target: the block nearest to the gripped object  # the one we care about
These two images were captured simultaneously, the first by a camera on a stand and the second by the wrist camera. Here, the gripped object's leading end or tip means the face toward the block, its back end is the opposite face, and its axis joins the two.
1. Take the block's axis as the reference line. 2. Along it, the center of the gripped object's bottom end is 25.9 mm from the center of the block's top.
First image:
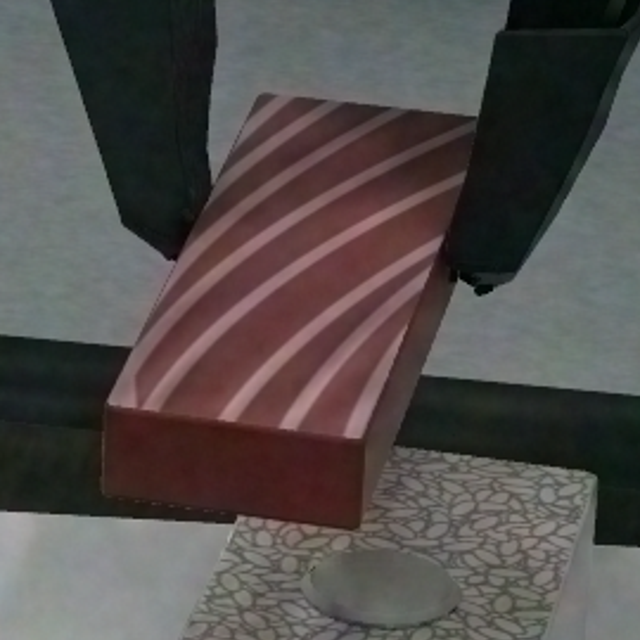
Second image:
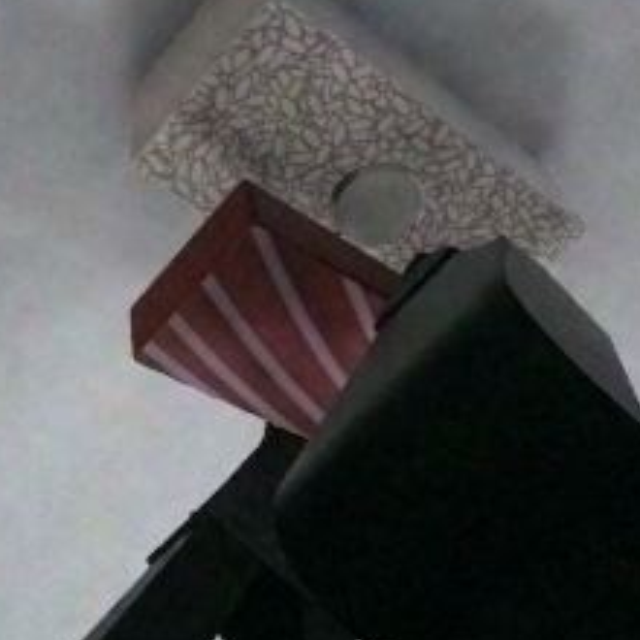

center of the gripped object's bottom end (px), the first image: (302, 345)
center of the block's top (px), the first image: (382, 581)
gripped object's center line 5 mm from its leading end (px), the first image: (305, 299)
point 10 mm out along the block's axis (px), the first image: (389, 490)
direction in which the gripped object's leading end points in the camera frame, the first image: [-0.04, 0.89, 0.46]
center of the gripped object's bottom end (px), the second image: (395, 362)
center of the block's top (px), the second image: (378, 209)
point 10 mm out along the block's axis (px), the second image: (394, 245)
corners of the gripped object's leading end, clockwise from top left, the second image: (243, 174), (611, 402), (501, 492), (123, 311)
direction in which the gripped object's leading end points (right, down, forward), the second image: [-0.21, -0.64, 0.74]
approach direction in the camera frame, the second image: [-0.19, -0.62, 0.76]
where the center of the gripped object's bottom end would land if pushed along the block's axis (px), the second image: (357, 257)
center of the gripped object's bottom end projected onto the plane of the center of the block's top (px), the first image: (287, 584)
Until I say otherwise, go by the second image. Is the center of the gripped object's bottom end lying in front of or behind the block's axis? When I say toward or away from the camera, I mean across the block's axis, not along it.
behind
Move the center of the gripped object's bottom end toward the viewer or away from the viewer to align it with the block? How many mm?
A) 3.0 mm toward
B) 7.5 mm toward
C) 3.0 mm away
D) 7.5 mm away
B
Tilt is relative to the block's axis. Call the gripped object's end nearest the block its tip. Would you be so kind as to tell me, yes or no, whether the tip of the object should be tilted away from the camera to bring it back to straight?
Yes
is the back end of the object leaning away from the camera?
yes
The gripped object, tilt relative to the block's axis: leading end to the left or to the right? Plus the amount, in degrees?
left, 0.4 deg
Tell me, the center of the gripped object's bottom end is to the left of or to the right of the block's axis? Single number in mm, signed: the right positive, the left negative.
-6.1
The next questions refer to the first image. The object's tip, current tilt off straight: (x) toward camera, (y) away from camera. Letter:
y
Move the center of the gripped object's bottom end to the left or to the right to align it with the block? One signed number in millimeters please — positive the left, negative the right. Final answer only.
-9.4
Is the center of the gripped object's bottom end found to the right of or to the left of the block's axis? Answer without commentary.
left
